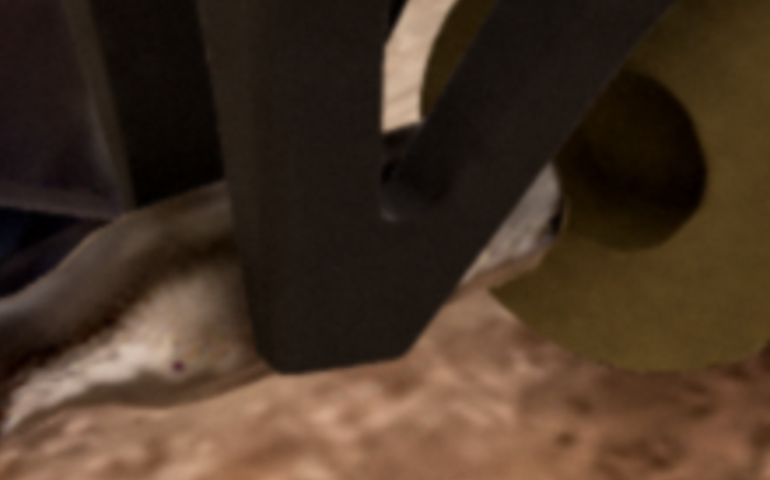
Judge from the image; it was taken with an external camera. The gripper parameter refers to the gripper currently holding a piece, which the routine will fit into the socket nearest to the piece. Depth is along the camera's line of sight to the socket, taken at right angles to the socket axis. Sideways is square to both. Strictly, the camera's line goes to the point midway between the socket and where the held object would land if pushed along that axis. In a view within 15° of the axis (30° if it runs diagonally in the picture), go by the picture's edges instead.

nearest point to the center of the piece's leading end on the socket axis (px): [587, 174]
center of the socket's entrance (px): [609, 160]
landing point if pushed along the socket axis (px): [544, 167]
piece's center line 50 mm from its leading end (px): [84, 341]
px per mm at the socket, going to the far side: 8.8
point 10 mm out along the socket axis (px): [559, 191]
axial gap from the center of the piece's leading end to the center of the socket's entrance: 4.7 mm

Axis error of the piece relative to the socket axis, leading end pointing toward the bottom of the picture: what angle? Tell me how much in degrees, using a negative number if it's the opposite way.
8.0

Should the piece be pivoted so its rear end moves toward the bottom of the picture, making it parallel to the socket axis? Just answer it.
yes

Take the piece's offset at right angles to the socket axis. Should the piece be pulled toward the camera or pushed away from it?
pulled

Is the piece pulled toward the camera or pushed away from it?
pushed

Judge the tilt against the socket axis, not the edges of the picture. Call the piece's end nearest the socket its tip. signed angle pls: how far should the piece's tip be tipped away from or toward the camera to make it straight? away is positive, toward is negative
+11.6°

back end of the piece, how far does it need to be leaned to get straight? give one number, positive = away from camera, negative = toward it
-11.6°
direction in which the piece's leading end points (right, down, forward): [0.82, -0.29, 0.49]
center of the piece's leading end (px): [520, 180]
